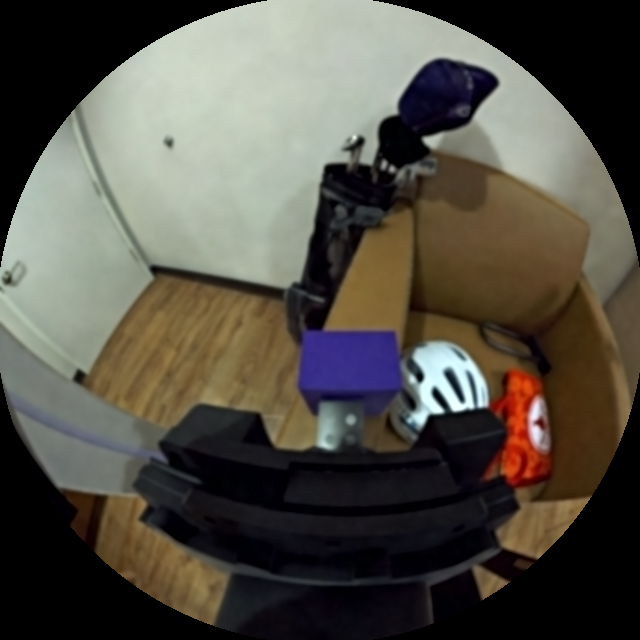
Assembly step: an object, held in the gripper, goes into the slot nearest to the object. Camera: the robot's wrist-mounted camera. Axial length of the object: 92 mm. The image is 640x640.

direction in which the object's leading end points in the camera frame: [0.06, -0.80, 0.59]
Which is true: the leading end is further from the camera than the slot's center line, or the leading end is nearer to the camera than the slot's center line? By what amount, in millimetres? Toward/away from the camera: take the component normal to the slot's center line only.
Unclear from this view: somewhere between 3 mm nearer and 8 mm further. A closer look or another angle would help.
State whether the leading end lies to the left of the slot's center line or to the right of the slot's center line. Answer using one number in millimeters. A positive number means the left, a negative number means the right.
1
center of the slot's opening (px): (342, 396)
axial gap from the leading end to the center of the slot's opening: 3 mm
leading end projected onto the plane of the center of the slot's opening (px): (341, 398)
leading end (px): (341, 402)
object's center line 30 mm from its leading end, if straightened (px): (340, 442)
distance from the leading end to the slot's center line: 4 mm
